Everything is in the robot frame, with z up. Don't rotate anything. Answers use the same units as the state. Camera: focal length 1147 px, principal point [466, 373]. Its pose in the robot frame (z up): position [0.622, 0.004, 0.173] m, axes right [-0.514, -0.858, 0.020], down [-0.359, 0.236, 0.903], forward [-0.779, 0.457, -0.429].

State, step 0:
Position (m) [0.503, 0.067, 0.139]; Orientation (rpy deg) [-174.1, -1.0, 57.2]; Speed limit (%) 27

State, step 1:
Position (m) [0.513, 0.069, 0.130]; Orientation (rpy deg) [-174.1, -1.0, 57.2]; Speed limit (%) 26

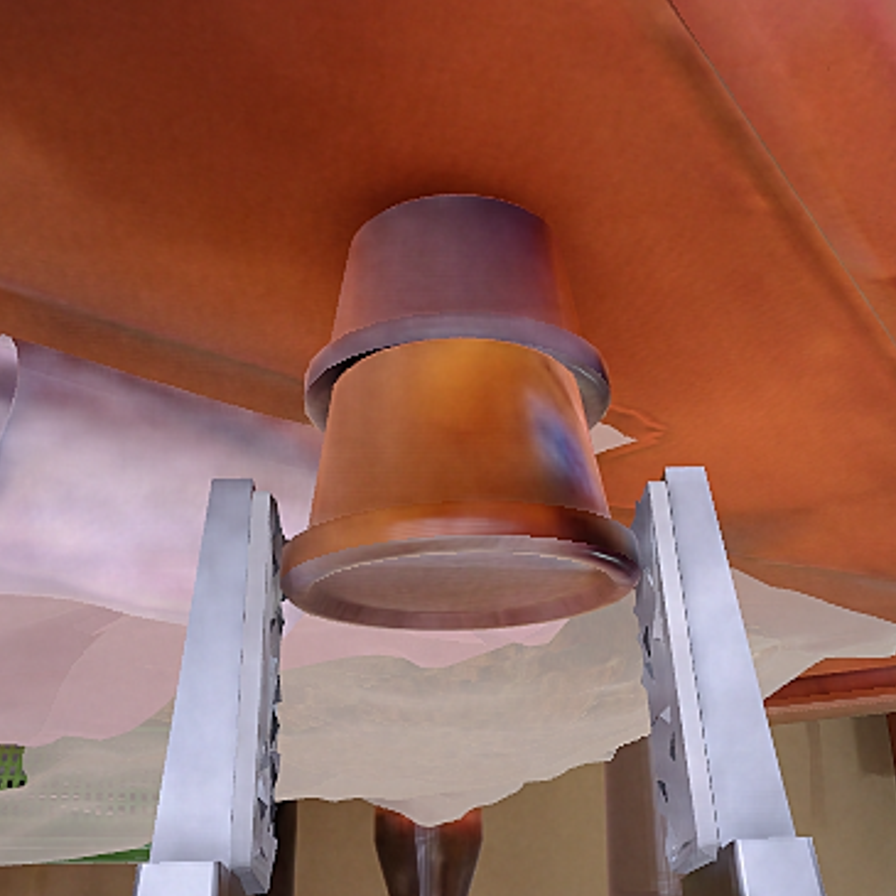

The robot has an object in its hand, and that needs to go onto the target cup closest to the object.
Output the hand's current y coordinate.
0.069 m
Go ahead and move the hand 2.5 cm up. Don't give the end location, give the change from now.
[0.000, 0.000, 0.025]
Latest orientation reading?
[-174.1, -1.0, 57.2]
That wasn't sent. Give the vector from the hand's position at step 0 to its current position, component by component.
[0.010, 0.002, -0.009]
